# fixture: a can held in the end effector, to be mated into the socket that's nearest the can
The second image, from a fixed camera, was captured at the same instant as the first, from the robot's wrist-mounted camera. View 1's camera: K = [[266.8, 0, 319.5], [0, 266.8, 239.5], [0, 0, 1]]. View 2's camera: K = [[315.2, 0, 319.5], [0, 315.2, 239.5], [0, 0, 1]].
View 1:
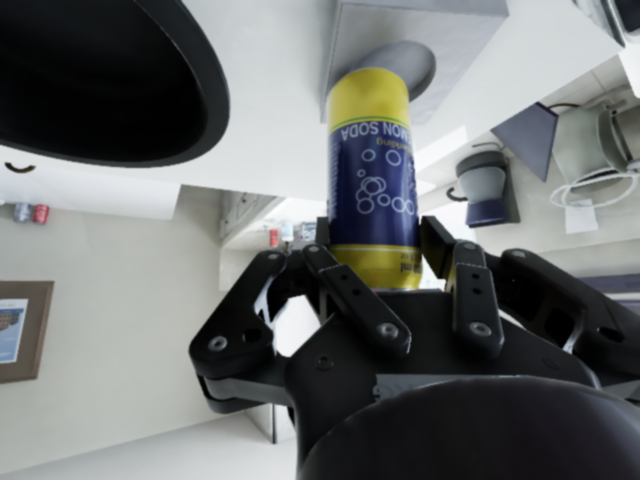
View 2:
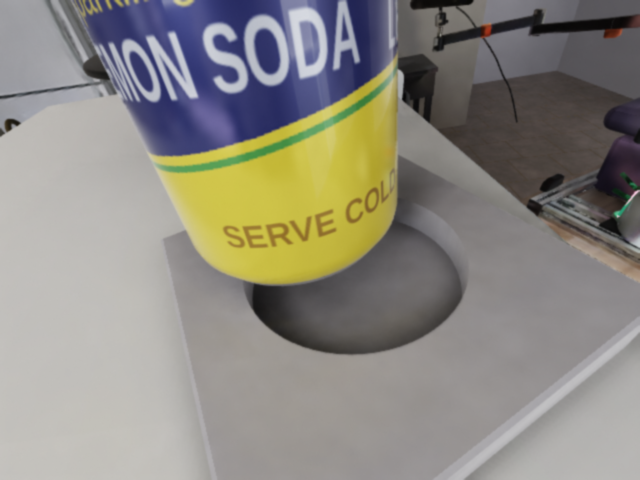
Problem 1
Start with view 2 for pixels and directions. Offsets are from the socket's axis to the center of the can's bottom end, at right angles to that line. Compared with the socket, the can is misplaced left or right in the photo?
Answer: Left
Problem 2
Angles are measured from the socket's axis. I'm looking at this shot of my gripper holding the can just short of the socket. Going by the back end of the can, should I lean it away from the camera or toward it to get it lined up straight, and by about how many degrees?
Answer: Toward the camera, 3.5°
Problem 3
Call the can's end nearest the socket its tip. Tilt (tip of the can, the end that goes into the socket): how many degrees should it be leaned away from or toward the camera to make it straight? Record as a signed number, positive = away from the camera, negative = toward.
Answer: 3.5°
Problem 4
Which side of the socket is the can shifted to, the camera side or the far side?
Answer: The far side, 10.3 mm.
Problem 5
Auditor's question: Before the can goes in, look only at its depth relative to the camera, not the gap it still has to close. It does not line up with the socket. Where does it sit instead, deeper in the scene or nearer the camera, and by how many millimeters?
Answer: Deeper in the scene, 10.3 mm
